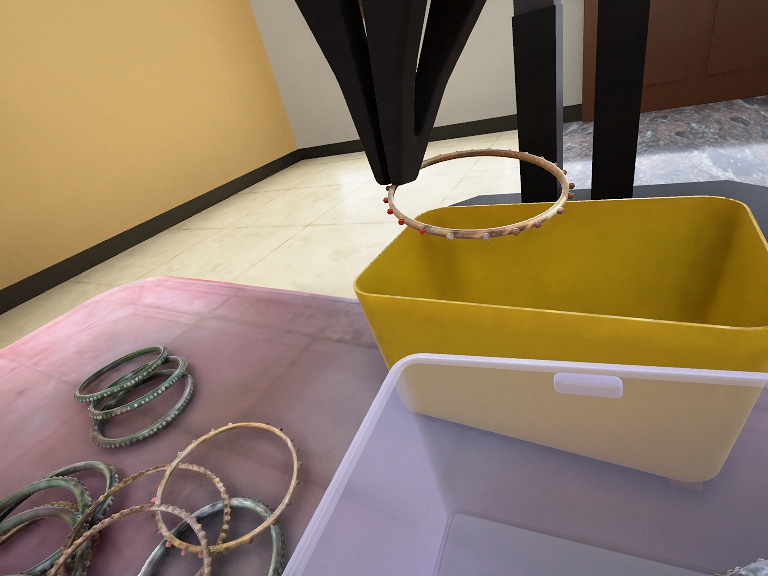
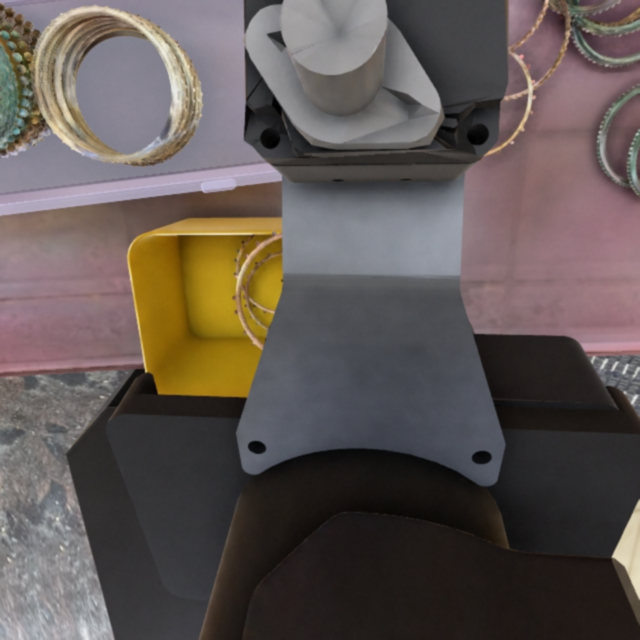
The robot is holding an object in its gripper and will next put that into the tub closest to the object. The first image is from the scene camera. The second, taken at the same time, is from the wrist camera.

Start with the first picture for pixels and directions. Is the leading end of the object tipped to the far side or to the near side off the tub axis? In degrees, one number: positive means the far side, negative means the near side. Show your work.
If it were straight, the object would be seen about 72° from end-on
It's seen about 62° from end-on
Its tail end leans 72 - 62 = 10° to the near side, so its leading end points to the far side
Answer: 10
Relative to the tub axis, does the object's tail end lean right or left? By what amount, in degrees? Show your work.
Leading end at [474, 191]
10 mm back along its center line: [474, 160]
If it were straight, that would be at [470, 159]
The difference has a component of 4.1 px right
At about 3.4 px/mm, that's 4.1 / 3.4 = 1.2 mm
Its tail end leans asin(1.2 / 10) = 7° that way, so its leading end points left
Answer: right, 7 degrees
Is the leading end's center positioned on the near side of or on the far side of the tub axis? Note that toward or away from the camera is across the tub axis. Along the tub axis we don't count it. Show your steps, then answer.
The first picture: leading end at [474, 191], tub at [537, 245]
The second picture: leading end at [304, 299], tub at [273, 319]
Let g be the gap along the axis, d the offset away from the first picture's camera, and s the offset to the right in the first picture
s ≈ -19.2 mm
In the first picture it looks 18.7 mm out along the axis: 0.89 g + 0.45 d + 0.03 s = 18.7
In the second picture it looks -10.1 mm out along the axis: 0.36 g + 0.83 d + 0.43 s = -10.1
Solving: g = 29.2 mm, d = -14.9 mm
Answer: near side
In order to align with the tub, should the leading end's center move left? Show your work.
Leading end at [474, 191], tub at [537, 245]
Gap along the axis ≈ 29.2 mm
Pushed straight in, it lands at [483, 270]
Its miss has a component of 55.8 px left
Scale that way ≈ 2.9 px/mm
Offset = 55.8 / 2.9 = 19.2 mm
Answer: no
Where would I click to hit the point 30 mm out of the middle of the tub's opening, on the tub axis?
[534, 165]
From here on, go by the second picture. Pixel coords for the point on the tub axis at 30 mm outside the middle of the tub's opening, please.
[269, 345]
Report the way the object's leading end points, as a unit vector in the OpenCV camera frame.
[0.13, -0.24, 0.96]
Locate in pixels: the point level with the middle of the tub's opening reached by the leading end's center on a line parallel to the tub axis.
[304, 279]
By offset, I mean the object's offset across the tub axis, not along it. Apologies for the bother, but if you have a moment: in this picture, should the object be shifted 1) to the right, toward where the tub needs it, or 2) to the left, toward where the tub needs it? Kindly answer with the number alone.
2
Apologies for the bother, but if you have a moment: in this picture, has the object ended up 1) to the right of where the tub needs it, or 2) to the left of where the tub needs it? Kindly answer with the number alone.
1
